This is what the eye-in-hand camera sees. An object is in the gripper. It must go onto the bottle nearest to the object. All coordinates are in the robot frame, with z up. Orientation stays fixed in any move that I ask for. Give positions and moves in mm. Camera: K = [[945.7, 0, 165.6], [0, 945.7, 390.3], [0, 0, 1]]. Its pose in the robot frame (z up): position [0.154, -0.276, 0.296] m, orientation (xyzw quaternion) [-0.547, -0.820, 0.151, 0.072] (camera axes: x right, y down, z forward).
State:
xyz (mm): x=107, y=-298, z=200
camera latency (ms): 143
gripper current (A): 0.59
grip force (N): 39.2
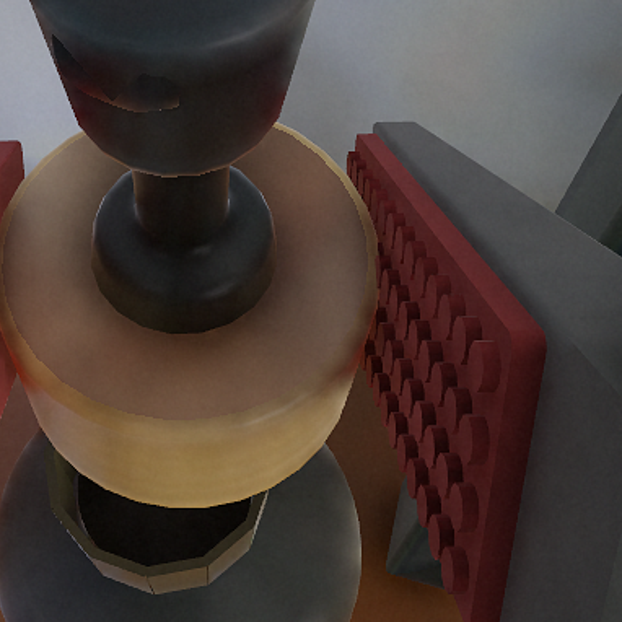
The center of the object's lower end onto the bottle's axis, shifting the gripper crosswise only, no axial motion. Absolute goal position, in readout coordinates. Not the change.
x=114, y=-300, z=200
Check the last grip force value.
39.2 N
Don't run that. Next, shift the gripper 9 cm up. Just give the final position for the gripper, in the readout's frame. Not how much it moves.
x=107, y=-298, z=290
